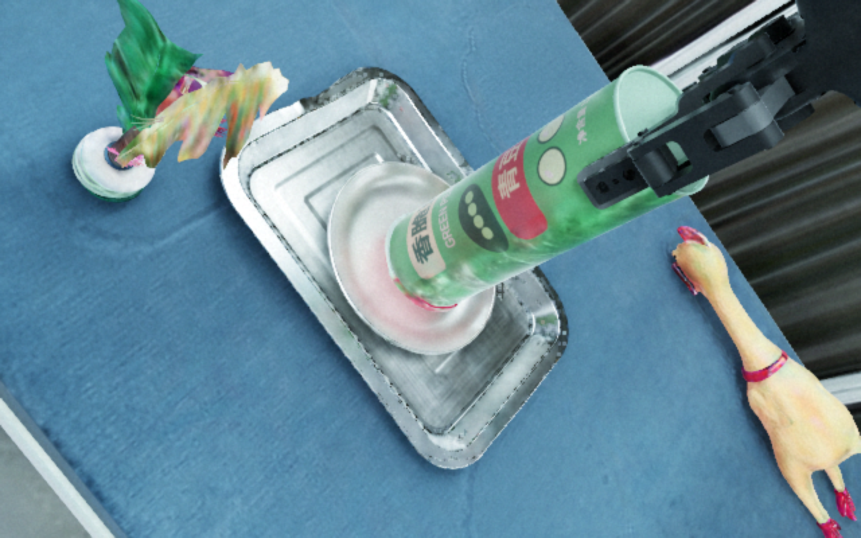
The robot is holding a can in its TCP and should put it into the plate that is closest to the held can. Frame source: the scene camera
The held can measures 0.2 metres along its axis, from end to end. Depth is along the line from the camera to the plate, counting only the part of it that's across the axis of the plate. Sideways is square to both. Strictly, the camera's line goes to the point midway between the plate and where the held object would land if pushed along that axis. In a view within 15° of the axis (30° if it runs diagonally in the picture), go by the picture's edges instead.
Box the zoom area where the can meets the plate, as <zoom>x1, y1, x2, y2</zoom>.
<zoom>250, 90, 640, 480</zoom>
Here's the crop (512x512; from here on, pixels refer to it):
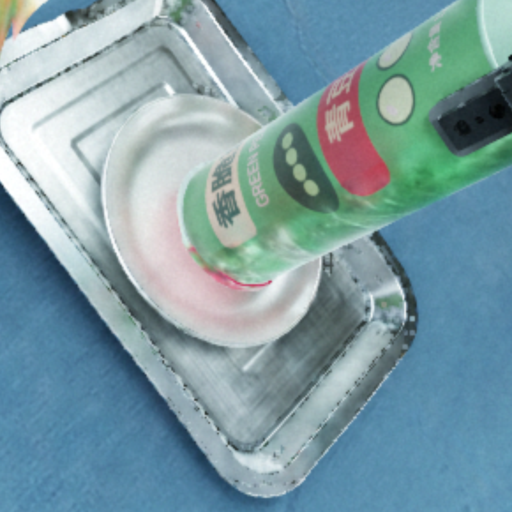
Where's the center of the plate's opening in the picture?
(220, 215)
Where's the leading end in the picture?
(232, 225)
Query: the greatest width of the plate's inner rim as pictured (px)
259 px
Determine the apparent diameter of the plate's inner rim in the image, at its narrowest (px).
193 px
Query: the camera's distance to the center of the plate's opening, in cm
54.6 cm
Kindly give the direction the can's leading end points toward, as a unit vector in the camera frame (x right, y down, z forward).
[-0.59, 0.32, 0.74]
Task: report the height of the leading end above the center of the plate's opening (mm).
3.4 mm
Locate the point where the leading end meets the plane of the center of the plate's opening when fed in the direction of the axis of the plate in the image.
(228, 227)
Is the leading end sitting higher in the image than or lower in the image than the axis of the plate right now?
lower
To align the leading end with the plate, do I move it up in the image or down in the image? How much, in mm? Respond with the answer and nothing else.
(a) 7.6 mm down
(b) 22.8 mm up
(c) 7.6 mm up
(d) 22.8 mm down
c
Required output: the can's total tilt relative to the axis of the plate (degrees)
0 degrees
